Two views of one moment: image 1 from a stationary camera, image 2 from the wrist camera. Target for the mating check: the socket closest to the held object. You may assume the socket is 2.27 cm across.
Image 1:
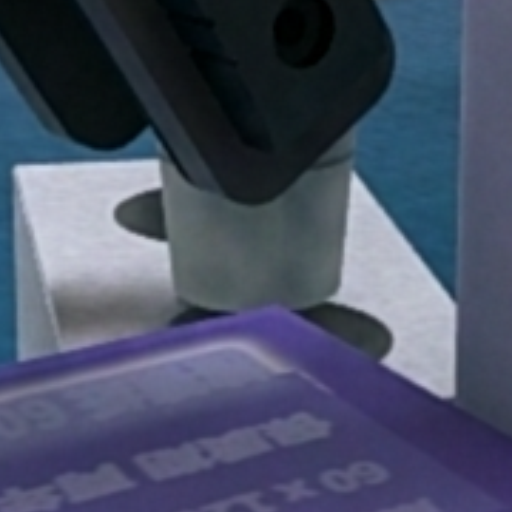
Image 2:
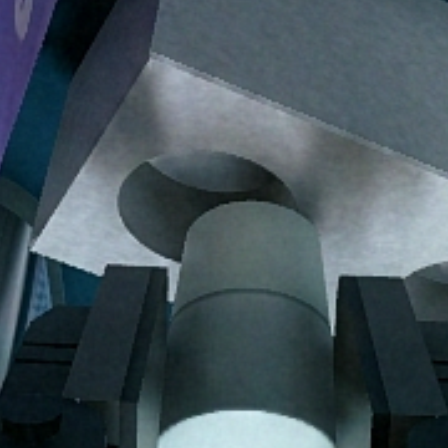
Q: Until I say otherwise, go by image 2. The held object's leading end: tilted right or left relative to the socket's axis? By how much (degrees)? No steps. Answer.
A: left, 3°

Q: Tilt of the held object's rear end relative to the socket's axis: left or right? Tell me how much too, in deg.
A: right, 3°

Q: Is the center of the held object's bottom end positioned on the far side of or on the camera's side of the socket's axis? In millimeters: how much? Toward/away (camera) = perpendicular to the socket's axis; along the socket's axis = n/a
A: far side, 1.4 mm

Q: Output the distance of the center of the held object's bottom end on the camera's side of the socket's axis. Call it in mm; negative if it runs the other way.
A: -1.4

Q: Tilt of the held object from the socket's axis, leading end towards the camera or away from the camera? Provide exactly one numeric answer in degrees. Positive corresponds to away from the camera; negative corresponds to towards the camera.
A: -1
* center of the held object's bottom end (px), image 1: [256, 288]
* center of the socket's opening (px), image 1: [276, 336]
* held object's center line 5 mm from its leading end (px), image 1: [256, 240]
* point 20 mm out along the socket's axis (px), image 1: [280, 138]
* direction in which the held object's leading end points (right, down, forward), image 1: [0.02, 0.95, 0.32]
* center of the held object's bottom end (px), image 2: [253, 242]
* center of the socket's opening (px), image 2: [207, 212]
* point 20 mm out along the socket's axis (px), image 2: [189, 345]
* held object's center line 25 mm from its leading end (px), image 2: [246, 420]
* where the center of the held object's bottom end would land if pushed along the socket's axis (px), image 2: [255, 225]
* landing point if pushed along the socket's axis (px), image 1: [256, 314]

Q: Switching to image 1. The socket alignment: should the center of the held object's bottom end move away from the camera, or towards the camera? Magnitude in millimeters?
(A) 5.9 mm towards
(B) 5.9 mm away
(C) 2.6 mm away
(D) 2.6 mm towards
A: A

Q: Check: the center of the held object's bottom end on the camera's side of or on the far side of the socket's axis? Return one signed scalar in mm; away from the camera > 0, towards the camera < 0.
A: 5.9
